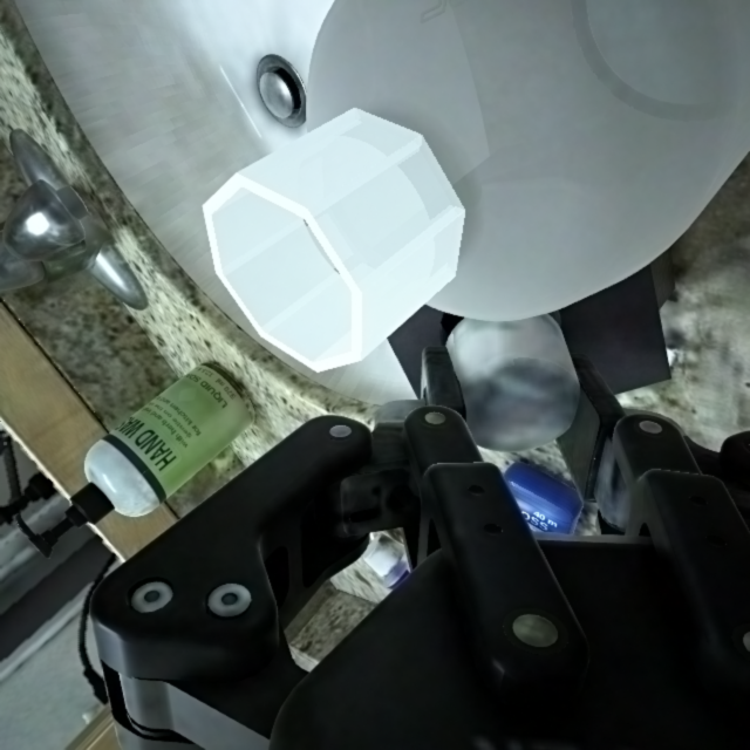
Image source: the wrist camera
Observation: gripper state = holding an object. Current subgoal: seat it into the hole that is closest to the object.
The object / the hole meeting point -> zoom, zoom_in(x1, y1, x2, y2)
zoom_in(400, 200, 620, 420)
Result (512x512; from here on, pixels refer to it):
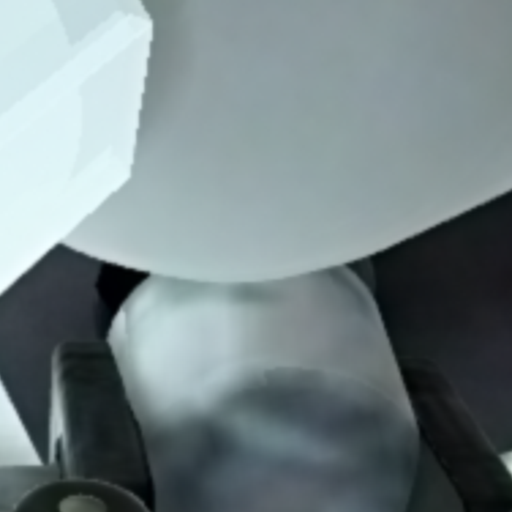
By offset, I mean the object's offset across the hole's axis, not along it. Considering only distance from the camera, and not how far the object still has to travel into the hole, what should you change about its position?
Move it farther from the camera
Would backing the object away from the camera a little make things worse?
No
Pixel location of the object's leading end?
(242, 354)
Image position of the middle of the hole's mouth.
(232, 304)
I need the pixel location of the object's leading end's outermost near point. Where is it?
(217, 243)
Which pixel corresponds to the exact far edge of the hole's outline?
(255, 410)
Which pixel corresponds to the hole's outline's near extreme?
(206, 186)
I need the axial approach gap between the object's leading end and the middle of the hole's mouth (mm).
12.5 mm
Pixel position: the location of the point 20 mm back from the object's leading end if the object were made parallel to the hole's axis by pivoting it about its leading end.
(268, 472)
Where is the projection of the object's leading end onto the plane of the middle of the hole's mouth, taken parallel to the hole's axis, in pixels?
(228, 291)
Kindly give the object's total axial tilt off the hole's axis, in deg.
1.4°
